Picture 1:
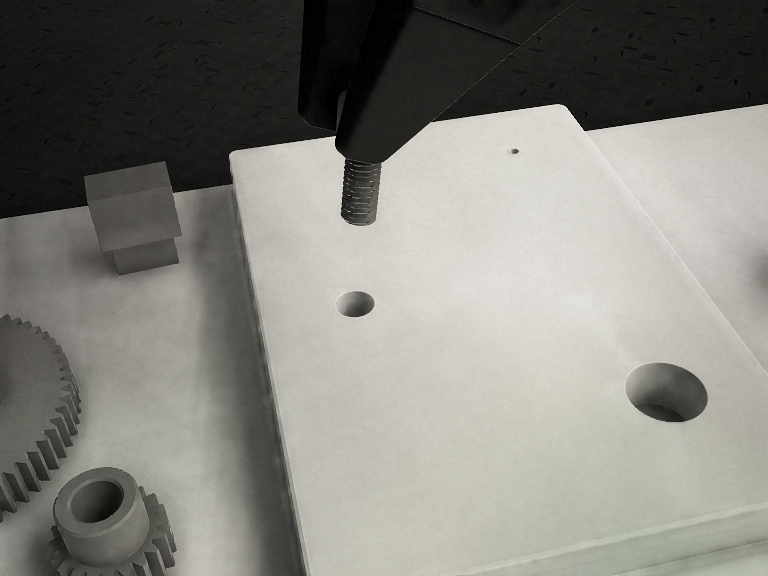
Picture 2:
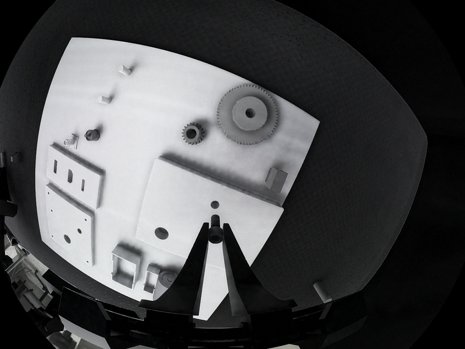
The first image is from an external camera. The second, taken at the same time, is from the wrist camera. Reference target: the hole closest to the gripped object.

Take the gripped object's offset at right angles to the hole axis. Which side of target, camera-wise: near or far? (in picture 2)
Far.
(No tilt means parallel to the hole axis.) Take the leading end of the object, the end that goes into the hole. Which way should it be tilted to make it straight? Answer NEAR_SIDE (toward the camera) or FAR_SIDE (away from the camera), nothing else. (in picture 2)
FAR_SIDE
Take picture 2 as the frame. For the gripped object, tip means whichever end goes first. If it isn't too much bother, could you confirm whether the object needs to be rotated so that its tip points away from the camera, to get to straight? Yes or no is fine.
Yes
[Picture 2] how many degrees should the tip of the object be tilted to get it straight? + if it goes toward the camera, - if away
-8°
